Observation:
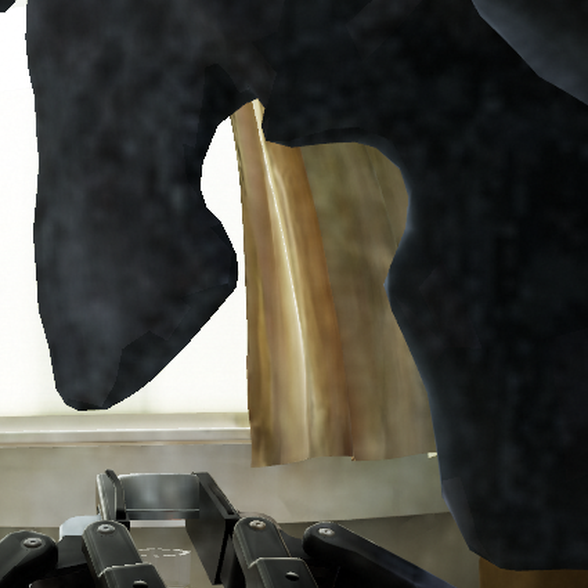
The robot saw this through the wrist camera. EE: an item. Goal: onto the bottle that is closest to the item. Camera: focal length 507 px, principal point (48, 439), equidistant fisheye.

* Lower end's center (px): (156, 518)
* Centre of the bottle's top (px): (154, 552)
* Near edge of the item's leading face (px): (156, 520)
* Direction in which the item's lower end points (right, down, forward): [0.00, 0.99, -0.13]
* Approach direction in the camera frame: [-0.01, 0.99, -0.11]
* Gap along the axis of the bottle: 10.8 mm
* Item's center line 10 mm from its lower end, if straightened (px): (156, 488)
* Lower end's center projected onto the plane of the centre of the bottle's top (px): (156, 551)
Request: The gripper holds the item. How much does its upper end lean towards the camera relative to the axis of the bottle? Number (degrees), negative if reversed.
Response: -1
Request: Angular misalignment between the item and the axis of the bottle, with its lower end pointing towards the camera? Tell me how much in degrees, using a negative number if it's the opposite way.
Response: +1
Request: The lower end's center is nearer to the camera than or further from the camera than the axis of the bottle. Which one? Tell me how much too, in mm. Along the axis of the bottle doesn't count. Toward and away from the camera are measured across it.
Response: Can't tell exactly from this view: somewhere between 2.0 mm nearer and 16.0 mm further. A closer look or another angle would help.
